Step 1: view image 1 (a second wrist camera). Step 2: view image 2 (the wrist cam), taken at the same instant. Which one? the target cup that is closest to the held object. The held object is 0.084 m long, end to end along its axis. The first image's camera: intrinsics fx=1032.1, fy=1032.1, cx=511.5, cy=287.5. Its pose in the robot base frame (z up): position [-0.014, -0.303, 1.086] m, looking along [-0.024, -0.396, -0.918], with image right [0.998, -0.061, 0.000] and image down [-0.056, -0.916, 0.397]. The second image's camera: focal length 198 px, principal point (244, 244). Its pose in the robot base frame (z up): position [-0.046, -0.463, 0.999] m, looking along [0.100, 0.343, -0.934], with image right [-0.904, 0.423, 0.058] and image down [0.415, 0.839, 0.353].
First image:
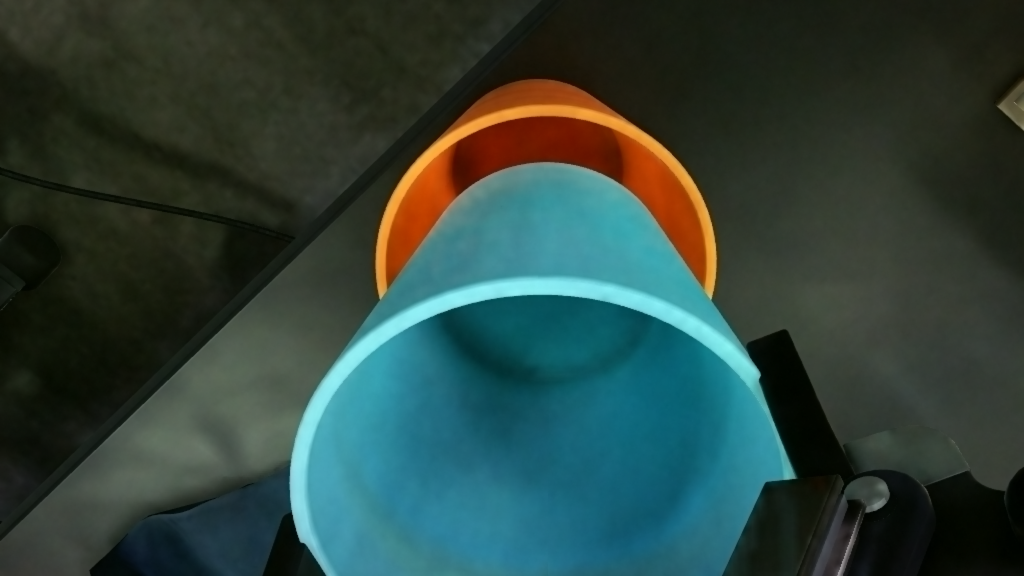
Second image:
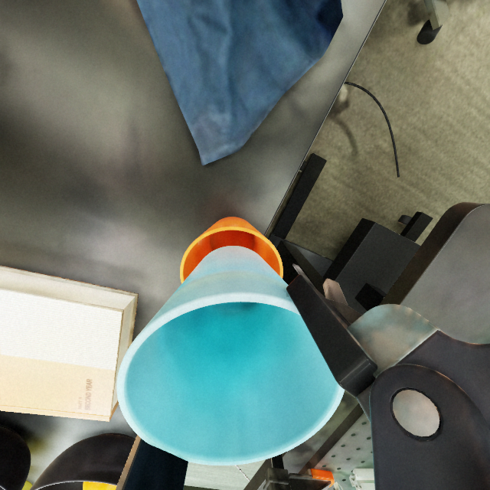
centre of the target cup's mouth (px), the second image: (232, 276)
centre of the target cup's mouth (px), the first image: (546, 273)

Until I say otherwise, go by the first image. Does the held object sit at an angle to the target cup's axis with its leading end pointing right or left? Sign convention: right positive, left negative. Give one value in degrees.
+2

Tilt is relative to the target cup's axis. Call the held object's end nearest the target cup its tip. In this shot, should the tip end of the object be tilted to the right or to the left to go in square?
It should be tilted to the left.
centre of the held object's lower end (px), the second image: (232, 280)

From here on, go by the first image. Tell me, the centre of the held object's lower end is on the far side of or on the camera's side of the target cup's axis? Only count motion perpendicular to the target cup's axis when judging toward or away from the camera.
camera's side

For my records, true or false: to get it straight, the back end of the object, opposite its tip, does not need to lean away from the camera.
True

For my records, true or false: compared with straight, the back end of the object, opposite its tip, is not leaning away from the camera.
False
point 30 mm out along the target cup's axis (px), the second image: (232, 300)
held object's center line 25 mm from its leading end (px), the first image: (545, 328)
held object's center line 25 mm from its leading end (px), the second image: (233, 299)
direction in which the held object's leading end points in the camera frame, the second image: [-0.08, -0.30, 0.95]
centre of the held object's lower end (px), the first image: (546, 276)
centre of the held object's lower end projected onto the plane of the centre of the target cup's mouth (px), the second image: (232, 277)
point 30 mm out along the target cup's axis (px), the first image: (550, 329)
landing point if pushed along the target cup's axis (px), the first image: (546, 269)
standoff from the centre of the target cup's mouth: 4.4 mm
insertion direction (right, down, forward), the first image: [0.00, -0.40, 0.92]
